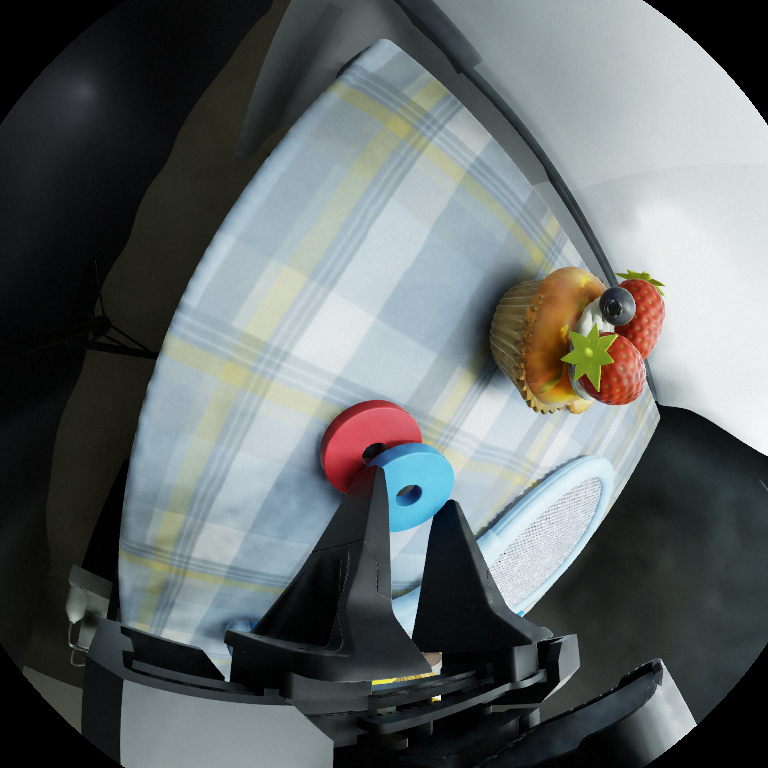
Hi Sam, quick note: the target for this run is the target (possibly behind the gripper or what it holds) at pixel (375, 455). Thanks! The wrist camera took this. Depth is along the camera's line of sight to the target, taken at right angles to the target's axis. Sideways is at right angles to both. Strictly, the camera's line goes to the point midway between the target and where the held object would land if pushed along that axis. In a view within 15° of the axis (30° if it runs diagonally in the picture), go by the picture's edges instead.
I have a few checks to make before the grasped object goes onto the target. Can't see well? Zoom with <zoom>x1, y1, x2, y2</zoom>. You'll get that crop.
<zoom>300, 330, 530, 560</zoom>
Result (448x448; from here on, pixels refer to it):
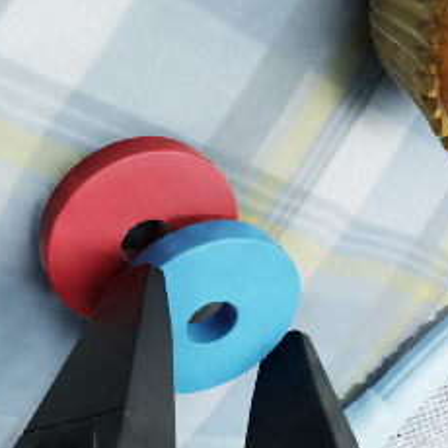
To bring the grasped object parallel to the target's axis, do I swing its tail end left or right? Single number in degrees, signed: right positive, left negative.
3
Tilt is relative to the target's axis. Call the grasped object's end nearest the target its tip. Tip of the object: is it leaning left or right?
Right.
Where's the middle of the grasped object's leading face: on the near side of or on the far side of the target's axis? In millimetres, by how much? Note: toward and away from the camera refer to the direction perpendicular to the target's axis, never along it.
Far side, 18.2 mm
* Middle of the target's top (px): (147, 244)
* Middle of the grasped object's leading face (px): (198, 302)
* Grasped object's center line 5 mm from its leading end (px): (207, 315)
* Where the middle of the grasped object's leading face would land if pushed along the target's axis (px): (189, 289)
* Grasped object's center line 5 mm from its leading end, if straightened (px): (208, 315)
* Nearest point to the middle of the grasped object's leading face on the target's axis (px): (156, 257)
